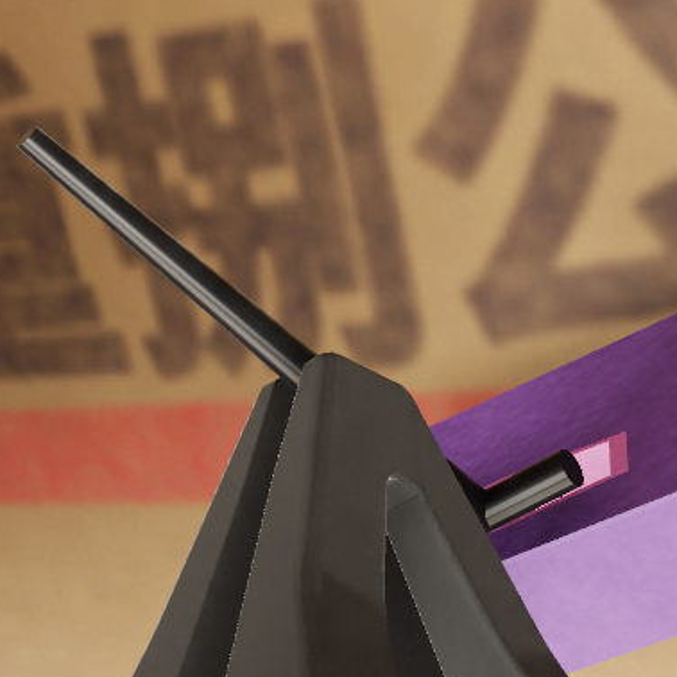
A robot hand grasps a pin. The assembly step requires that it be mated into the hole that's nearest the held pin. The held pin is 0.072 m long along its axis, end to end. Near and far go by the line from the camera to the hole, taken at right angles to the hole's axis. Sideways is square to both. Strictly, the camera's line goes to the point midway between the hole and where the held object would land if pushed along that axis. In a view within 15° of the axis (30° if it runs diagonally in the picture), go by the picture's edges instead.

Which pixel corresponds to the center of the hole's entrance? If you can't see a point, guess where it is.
[507, 500]
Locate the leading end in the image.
[490, 526]
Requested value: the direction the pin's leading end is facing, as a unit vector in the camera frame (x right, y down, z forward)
[0.66, 0.62, 0.42]
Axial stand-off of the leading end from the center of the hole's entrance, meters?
0.0029 m
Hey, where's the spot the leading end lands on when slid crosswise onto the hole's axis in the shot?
[495, 485]
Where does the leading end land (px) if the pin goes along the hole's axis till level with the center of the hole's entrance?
[503, 541]
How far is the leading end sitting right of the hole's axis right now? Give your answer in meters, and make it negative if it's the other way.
-0.0038
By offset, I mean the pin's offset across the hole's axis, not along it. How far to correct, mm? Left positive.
-3.8 mm
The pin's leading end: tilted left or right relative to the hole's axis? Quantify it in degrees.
Right, 7°
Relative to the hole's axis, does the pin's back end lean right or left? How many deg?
Left, 7°
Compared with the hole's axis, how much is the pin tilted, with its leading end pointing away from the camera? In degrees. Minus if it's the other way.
1
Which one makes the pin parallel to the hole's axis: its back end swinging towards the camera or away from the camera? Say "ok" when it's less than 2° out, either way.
ok
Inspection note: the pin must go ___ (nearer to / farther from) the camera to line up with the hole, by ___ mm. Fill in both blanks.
Farther from, 5.5 mm
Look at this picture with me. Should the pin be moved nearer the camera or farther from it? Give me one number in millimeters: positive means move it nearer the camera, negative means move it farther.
-5.5 mm
